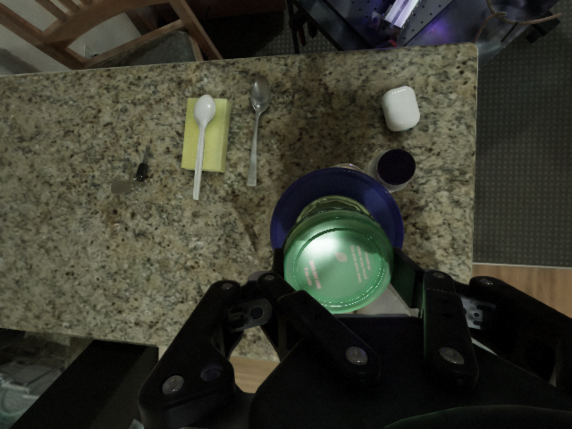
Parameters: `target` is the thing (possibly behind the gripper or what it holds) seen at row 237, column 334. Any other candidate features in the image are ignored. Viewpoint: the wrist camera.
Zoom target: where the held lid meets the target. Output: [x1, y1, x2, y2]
[240, 160, 410, 330]
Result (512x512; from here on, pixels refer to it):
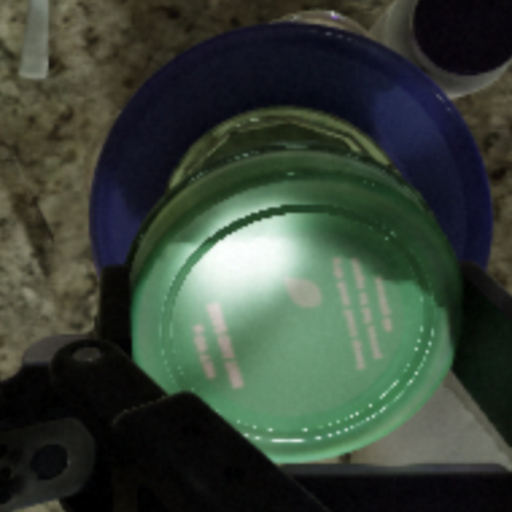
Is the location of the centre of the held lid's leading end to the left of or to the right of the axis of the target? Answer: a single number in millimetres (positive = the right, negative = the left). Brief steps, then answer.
Leading end at (283, 294), target at (283, 233)
Gap along the axis ≈ 31.1 mm
Pushed straight on, it lands at (277, 273)
Its miss has a component of 5.6 px to the left
Scale that way ≈ 3.84 px/mm
Offset = 5.6 / 3.84 = 1.5 mm
=> -1.5
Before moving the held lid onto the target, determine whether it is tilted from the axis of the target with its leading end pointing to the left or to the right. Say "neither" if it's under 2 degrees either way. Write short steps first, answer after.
Leading end at (283, 294)
10 mm back along its center line: (292, 318)
If it were straight, that would be at (285, 302)
The difference has a component of 6.9 px to the right
At about 4.86 px/mm, that's 6.9 / 4.86 = 1.4 mm
Its tail end leans asin(1.4 / 10) = 8° that way, so its leading end points to the left
=> Left
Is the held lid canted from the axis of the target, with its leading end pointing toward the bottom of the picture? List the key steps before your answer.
Leading end at (283, 294)
10 mm back along its center line: (292, 318)
If it were straight, that would be at (285, 302)
The difference has a component of 15.8 px toward the bottom of the picture
At about 4.76 px/mm, that's 15.8 / 4.76 = 3.3 mm
Its tail end leans asin(3.3 / 10) = 19° that way, so its leading end points toward the top of the picture
=> No
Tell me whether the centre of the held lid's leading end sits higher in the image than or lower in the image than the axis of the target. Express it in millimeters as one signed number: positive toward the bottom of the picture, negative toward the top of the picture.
10.6
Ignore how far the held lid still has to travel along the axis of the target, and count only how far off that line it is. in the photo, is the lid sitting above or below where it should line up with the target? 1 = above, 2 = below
2
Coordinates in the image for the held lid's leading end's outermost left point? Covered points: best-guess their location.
(121, 301)
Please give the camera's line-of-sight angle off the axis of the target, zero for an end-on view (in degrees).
6 degrees
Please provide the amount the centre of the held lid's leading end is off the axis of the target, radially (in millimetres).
10.7 mm
